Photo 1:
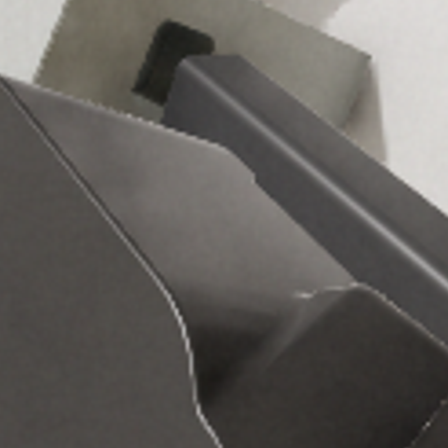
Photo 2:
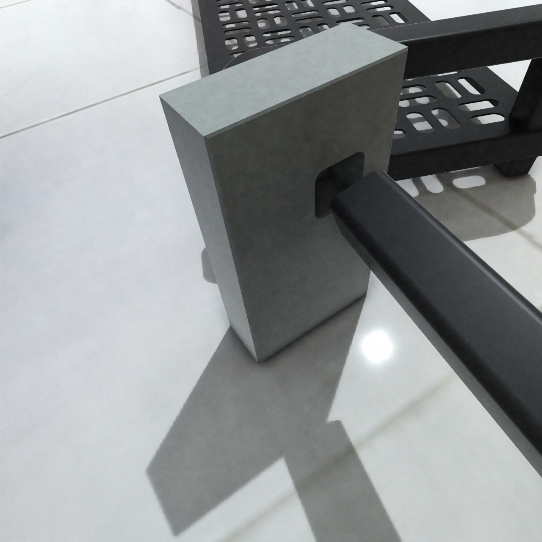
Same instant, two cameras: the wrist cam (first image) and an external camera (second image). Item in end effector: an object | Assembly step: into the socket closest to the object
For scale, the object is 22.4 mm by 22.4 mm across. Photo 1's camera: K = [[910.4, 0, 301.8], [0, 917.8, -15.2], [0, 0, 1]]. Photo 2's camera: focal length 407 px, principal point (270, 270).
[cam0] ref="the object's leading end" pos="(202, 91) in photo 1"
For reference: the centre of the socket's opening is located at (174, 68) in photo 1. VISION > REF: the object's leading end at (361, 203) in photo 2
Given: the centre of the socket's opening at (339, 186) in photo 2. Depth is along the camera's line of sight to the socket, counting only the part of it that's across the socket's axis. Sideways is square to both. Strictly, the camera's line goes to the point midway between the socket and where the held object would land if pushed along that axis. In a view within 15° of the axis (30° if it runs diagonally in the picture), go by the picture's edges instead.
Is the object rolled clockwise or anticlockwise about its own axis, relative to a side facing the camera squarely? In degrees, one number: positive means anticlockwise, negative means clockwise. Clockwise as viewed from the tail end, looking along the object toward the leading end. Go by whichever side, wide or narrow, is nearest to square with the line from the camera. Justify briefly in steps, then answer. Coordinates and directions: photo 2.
Across its leading end, its midline runs from (335, 220) to (387, 186)
Square to the camera, that would run from (338, 225) to (385, 181)
So it's rolled about 16° clockwise
Answer: -16
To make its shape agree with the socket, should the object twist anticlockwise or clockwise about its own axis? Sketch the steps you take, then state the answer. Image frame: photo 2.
Across its leading end, its midline runs from (335, 220) to (387, 186)
Matched to the socket, that would run from (333, 213) to (387, 193)
So it's rolled about 18° anticlockwise
Answer: clockwise
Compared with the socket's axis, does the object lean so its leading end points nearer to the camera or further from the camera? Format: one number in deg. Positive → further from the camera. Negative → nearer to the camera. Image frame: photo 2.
+10
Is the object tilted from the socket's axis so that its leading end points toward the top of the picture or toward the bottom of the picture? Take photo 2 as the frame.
up
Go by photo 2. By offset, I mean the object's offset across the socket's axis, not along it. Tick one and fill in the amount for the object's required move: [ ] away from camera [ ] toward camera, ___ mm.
Away from camera, 3.3 mm
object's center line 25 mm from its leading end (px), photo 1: (259, 140)
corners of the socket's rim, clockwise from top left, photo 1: (162, 16), (218, 38), (185, 117), (127, 101)
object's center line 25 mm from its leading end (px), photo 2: (401, 246)
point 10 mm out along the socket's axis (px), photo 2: (356, 200)
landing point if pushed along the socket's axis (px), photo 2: (335, 184)
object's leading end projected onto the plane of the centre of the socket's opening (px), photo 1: (165, 74)
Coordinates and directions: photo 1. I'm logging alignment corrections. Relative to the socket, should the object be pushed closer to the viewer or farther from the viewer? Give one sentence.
It should be pushed farther from the viewer.
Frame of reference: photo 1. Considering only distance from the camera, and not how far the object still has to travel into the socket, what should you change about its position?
Move it farther from the camera
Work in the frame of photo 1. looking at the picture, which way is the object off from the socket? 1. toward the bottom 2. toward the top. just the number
1
